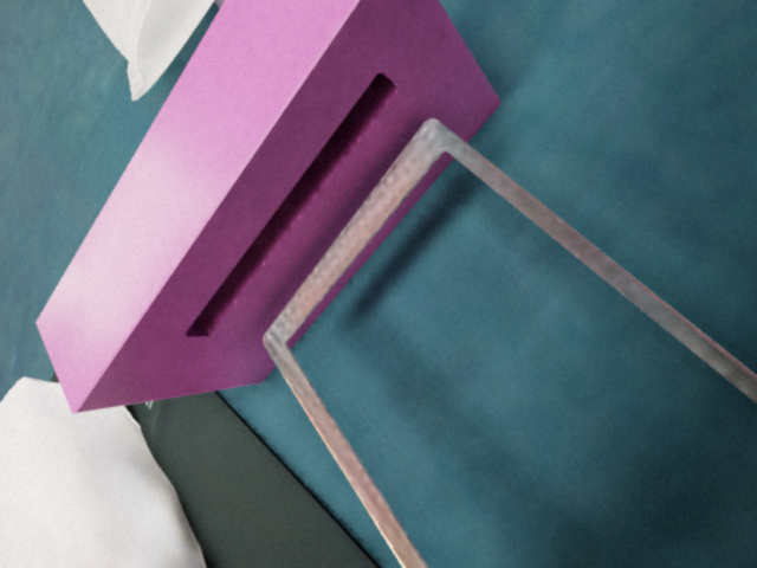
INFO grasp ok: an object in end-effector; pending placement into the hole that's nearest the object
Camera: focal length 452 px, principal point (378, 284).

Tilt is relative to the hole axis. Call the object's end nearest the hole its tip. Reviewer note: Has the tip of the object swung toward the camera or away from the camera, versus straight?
The tip has swung 5° away from the camera.

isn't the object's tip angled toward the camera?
no

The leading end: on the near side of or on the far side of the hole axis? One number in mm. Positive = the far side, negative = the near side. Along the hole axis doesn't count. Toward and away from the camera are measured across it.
15
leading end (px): (340, 238)
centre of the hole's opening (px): (282, 222)
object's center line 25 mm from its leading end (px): (393, 298)
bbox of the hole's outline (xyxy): [182, 69, 399, 337]
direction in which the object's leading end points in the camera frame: [-0.58, -0.66, 0.47]
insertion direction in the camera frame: [-0.60, -0.70, 0.40]
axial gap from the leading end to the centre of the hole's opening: 6 mm
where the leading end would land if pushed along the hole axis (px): (329, 225)
